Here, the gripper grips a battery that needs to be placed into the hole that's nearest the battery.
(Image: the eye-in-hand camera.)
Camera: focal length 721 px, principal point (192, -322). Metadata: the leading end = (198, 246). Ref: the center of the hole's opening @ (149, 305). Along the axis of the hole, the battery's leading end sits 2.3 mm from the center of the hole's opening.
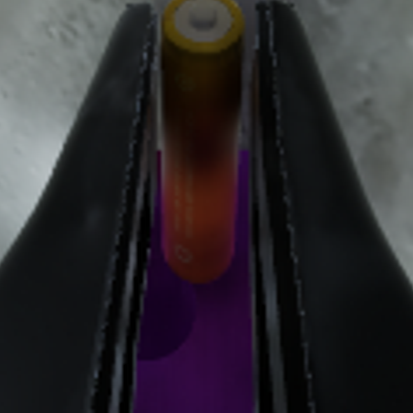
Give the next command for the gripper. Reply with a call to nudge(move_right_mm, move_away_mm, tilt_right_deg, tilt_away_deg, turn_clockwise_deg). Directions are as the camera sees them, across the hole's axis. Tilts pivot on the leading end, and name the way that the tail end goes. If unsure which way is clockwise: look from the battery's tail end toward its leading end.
nudge(-6.8, -6.4, 1, 7, 0)

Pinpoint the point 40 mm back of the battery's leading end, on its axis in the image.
(202, 36)

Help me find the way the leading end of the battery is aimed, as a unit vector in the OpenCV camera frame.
[-0.01, 0.94, 0.35]

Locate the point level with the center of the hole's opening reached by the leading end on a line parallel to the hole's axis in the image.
(198, 259)

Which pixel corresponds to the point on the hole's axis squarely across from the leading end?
(149, 293)
